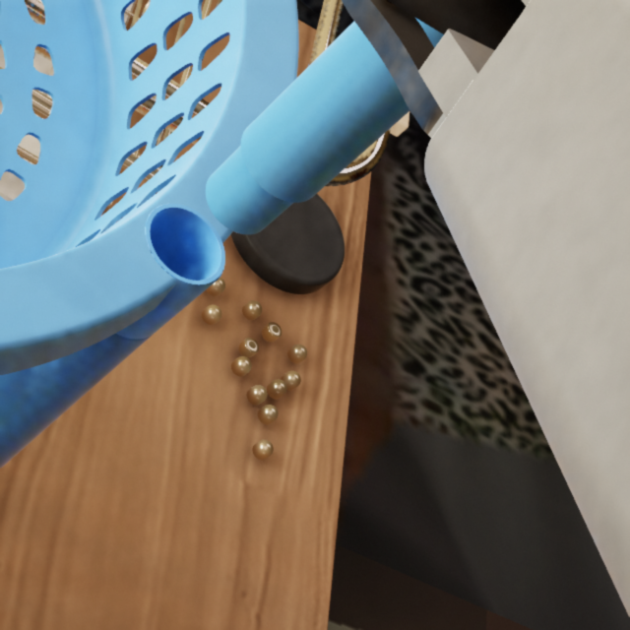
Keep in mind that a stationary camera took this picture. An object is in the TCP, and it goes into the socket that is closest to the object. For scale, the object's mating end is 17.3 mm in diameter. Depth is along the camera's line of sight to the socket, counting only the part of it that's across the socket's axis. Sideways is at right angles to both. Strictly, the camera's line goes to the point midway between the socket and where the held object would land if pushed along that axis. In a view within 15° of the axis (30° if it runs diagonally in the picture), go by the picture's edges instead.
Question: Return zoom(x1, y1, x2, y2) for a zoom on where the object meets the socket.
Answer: zoom(40, 0, 380, 340)
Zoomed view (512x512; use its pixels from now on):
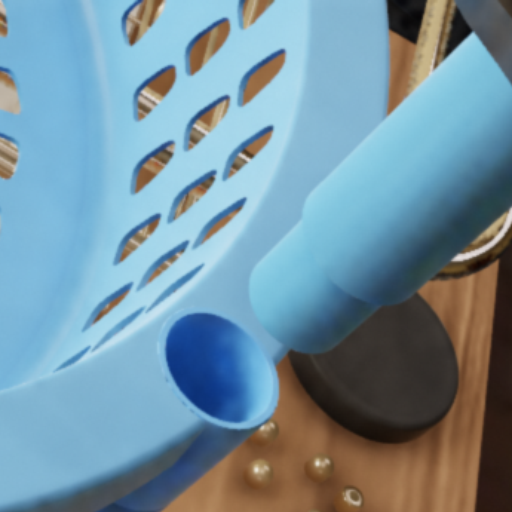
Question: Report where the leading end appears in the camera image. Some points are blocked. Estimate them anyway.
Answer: (294, 306)
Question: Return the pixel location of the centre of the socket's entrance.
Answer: (219, 367)
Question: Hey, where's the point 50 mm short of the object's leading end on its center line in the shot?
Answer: (488, 125)
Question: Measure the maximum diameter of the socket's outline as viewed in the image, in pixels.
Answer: 123 px
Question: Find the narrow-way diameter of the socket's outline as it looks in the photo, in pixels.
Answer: 86 px
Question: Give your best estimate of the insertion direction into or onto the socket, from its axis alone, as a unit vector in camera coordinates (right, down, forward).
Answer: [-0.57, 0.46, 0.68]
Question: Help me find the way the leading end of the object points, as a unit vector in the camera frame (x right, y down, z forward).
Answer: [-0.57, 0.46, 0.68]
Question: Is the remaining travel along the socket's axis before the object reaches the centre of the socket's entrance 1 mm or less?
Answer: no
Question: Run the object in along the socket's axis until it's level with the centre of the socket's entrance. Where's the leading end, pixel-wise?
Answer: (218, 377)
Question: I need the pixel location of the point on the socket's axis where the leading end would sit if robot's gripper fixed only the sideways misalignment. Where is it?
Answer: (295, 296)
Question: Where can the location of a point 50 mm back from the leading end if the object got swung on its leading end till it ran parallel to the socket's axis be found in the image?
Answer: (488, 126)
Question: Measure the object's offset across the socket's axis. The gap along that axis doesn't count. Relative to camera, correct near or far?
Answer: Far
